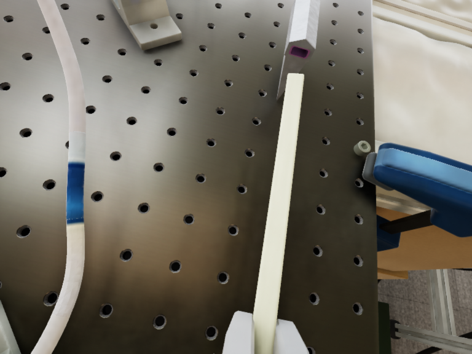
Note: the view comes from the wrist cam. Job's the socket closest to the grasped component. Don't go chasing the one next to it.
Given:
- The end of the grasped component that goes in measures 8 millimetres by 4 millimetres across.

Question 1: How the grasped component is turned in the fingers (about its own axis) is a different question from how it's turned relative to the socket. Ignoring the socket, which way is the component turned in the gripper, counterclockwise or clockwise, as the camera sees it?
It's turned counterclockwise in the gripper.

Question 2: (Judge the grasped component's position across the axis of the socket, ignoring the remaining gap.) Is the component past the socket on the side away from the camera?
No

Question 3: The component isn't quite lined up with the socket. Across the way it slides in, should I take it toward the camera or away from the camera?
away

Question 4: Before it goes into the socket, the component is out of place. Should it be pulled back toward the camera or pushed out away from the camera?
Pushed out

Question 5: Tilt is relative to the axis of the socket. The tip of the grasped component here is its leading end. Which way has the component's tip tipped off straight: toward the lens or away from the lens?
Toward the lens, by 3°.

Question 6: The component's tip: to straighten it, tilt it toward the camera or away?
Away, by 3°.

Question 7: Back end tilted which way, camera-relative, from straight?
Away from the camera.

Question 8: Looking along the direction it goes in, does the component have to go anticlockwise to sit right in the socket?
No

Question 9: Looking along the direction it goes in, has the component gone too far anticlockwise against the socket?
Yes
